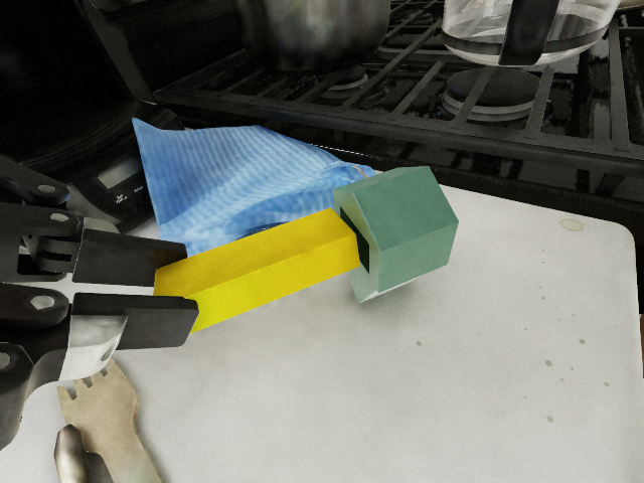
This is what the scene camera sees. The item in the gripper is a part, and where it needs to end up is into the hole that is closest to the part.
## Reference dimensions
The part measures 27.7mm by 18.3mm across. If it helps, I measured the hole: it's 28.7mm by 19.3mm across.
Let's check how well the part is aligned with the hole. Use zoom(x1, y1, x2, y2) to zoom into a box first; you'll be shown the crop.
zoom(160, 120, 420, 380)
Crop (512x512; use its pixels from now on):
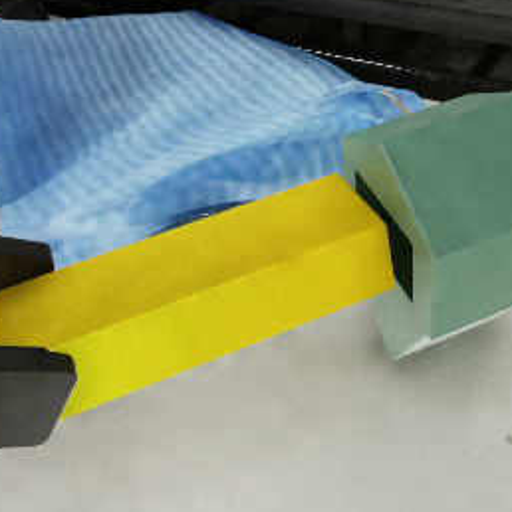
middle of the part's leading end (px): (365, 227)
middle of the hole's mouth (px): (383, 234)
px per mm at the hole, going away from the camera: 1.3
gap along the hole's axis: 2.3 mm
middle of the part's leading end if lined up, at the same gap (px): (373, 237)
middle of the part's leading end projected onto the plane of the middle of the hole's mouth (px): (374, 224)
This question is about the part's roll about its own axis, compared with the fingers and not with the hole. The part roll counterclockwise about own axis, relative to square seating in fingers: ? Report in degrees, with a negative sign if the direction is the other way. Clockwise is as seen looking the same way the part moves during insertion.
11
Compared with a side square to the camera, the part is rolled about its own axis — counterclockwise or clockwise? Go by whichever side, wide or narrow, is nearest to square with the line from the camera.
clockwise
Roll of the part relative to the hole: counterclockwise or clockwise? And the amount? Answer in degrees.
11° counterclockwise
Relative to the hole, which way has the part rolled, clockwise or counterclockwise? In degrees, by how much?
11° counterclockwise
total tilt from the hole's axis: 0°
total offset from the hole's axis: 4.4 mm
